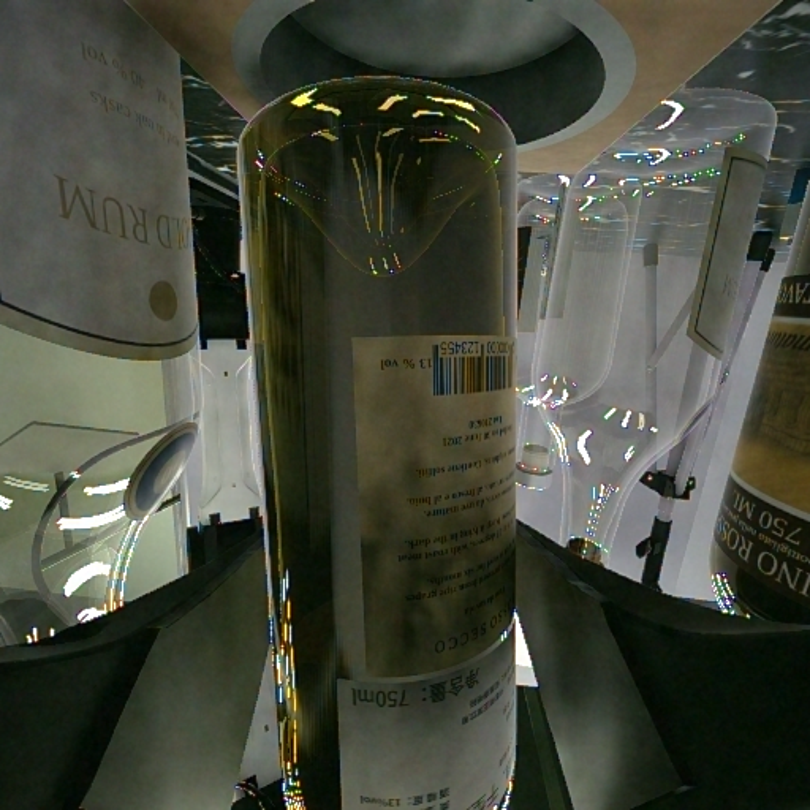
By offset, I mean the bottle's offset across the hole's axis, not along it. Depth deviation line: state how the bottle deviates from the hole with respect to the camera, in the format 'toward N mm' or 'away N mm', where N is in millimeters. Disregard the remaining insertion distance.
away 14.9 mm

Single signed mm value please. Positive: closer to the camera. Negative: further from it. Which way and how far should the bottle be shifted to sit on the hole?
14.9

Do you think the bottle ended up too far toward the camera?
No

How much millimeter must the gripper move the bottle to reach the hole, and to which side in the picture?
12.6 mm to the right

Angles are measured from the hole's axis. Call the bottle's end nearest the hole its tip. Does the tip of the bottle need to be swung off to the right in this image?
Yes.

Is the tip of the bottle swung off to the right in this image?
No.

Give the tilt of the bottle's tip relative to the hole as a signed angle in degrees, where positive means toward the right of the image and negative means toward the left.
-5.1°

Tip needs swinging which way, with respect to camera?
Toward the camera.

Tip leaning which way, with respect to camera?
Away from the camera.

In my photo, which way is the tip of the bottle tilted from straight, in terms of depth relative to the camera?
Away from the camera
